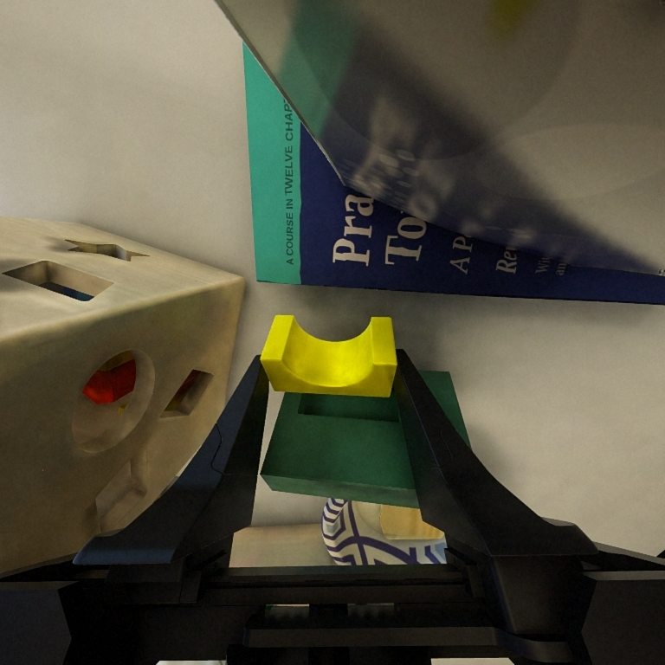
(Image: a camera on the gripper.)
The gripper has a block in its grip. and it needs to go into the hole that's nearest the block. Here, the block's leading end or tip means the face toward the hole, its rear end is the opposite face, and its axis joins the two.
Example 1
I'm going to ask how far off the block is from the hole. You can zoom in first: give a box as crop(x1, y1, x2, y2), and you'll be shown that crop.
crop(230, 270, 470, 510)
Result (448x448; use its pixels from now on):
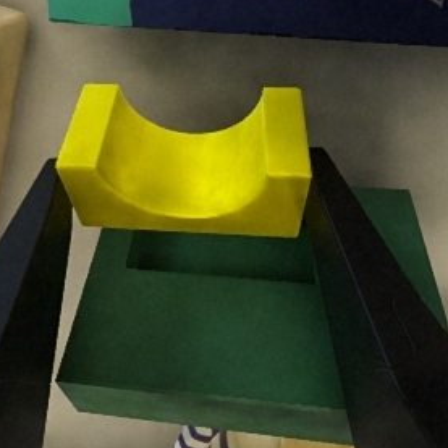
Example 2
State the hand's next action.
Swing the block's rear end 4° away from the viewer, pivoting on its leading end. Shift the block 10 mm to the right. Then guide it straight in.
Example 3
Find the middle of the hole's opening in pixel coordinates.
[225, 232]
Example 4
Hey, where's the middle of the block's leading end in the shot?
[191, 188]
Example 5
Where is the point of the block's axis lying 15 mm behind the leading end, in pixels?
[188, 156]
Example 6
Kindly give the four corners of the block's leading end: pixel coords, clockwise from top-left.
[103, 147], [290, 153], [298, 239], [80, 228]
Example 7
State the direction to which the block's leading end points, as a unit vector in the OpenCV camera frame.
[0.05, 0.69, 0.72]
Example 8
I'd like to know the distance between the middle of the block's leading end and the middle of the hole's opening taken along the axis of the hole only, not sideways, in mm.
25
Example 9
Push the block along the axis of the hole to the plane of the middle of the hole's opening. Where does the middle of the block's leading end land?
[195, 235]
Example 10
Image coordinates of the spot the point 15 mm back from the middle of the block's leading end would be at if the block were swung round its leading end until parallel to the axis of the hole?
[188, 154]
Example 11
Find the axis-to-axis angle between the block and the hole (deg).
4
